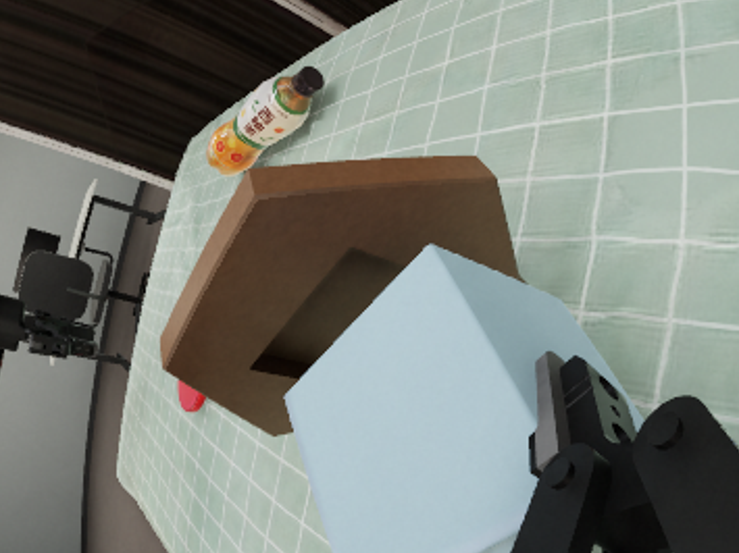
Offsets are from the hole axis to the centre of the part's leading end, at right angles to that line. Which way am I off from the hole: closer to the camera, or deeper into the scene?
Closer to the camera.
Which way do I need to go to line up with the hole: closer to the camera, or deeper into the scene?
Deeper into the scene.
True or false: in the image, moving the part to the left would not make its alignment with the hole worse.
True
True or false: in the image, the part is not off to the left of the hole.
True
